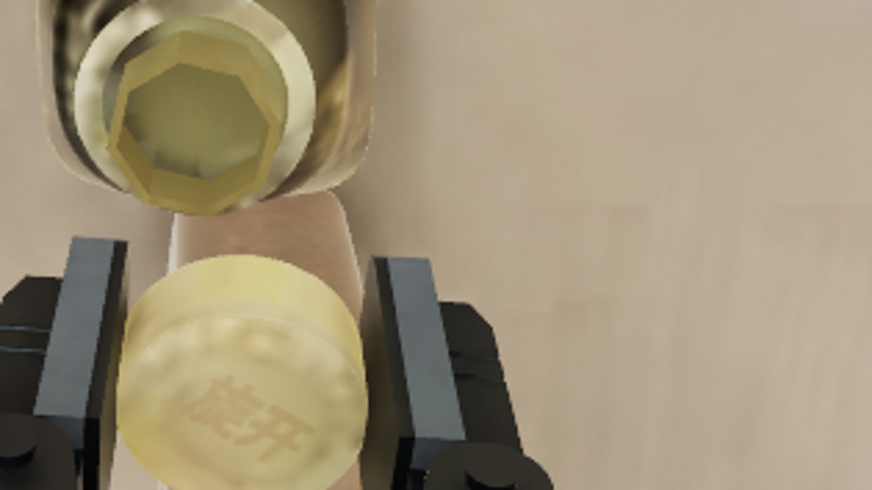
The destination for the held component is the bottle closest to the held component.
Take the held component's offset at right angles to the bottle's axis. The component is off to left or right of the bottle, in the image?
Right

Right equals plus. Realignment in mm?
-9 mm

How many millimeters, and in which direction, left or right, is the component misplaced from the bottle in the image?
9 mm, right

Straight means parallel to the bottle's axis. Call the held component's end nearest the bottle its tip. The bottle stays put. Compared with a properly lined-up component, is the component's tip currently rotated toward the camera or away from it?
The tip is rotated 8° toward the camera.

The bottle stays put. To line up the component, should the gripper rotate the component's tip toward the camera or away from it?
Rotate the tip 8° away from the camera.

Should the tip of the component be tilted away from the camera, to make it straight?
Yes

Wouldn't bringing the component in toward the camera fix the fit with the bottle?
Yes
